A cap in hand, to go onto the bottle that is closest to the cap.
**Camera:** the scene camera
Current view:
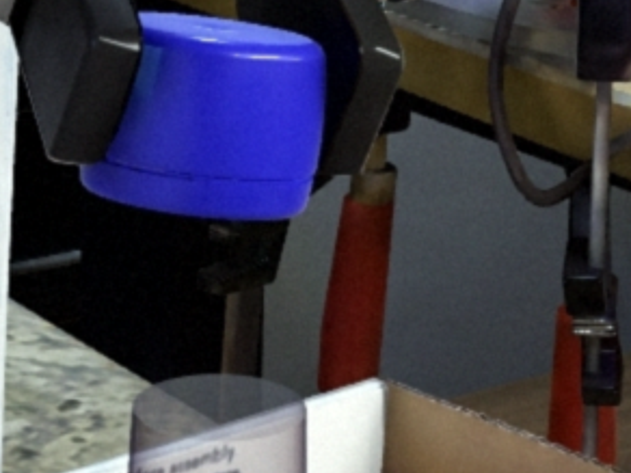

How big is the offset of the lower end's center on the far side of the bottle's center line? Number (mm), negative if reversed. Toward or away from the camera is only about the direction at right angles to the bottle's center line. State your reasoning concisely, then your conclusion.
Lower end at (193, 197), bottle at (219, 406)
Gap along the axis ≈ 28.0 mm
Pushed straight on, it lands at (189, 399)
Its miss has a component of 5.7 px away from the camera
Scale that way ≈ 2.92 px/mm
Offset = 5.7 / 2.92 = 2.0 mm
Final answer: 2.0
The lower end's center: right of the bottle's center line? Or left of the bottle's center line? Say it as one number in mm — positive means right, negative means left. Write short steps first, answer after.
Lower end at (193, 197), bottle at (219, 406)
Gap along the axis ≈ 28.0 mm
Pushed straight on, it lands at (189, 399)
Its miss has a component of 30.6 px left
Scale that way ≈ 7.67 px/mm
Offset = 30.6 / 7.67 = 4.0 mm
Final answer: -4.0
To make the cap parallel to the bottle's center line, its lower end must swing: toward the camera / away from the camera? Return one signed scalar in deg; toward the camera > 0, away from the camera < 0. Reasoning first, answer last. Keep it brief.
If it were straight, the cap would be seen about 72° from end-on
It's seen about 80° from end-on
Its rear end leans 80 - 72 = 8° away from the camera, so its lower end points toward the camera
Final answer: -8
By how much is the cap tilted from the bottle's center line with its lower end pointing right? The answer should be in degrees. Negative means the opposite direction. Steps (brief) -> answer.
Lower end at (193, 197)
20 mm back along its center line: (212, 42)
If it were straight, that would be at (195, 46)
The difference has a component of 16.6 px right
At about 7.95 px/mm, that's 16.6 / 7.95 = 2.1 mm
Its rear end leans asin(2.1 / 20) = 6° that way, so its lower end points left
Final answer: -6
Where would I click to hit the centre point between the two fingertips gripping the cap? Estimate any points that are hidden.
(232, 119)
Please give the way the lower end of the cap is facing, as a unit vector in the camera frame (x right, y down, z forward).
[-0.13, 0.98, 0.17]
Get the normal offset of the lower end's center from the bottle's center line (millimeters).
4.4
